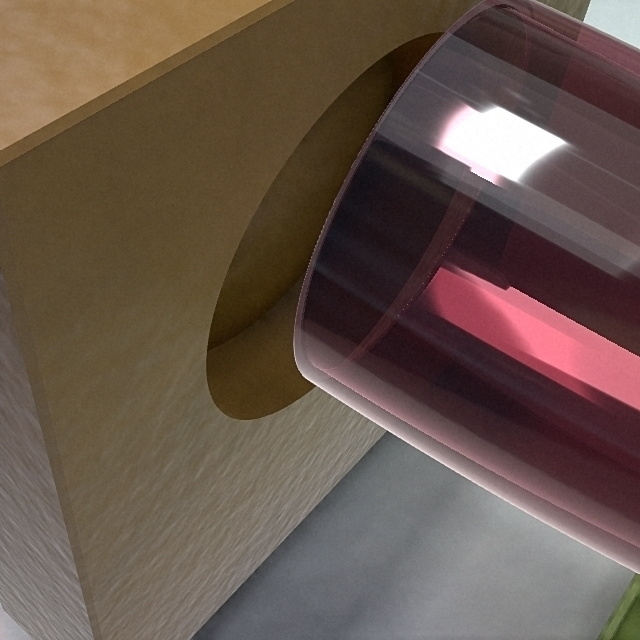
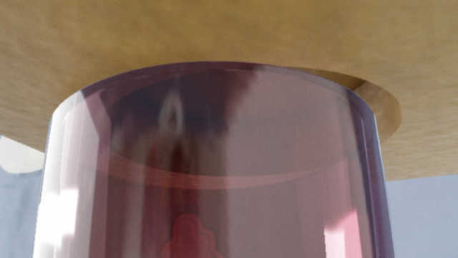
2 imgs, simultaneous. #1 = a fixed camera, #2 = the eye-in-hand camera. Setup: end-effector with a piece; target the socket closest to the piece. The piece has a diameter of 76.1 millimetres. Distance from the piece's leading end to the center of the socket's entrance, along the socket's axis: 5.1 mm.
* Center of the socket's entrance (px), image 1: [356, 240]
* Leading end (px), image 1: [420, 199]
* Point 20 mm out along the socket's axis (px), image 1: [447, 297]
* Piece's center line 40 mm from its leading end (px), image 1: [622, 310]
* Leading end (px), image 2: [214, 145]
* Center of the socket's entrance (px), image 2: [249, 137]
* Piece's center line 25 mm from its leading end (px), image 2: [215, 249]
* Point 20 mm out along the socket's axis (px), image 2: [253, 212]
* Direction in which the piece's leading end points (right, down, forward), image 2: [-0.02, -0.91, 0.41]
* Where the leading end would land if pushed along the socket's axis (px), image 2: [214, 126]
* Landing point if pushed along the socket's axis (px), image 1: [397, 186]
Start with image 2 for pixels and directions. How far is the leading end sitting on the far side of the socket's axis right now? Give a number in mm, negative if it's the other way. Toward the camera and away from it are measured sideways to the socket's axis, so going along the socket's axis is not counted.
-9.0
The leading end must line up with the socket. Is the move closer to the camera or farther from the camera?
Farther
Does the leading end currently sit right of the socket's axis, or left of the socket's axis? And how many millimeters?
Left, 8.9 mm
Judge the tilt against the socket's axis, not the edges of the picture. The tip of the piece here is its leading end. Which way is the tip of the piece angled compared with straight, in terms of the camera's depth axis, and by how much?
Away from the camera, 3°
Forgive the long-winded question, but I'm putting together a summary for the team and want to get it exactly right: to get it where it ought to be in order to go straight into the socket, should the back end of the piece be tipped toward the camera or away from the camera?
Away
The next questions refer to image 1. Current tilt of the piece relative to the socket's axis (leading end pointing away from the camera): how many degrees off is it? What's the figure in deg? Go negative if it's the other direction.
-3
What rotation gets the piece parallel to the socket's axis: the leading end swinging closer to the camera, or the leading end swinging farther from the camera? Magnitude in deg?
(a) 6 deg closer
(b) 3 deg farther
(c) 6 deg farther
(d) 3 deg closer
b
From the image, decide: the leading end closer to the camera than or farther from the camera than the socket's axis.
Farther
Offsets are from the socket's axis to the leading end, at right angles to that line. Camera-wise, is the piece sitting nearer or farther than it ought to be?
farther
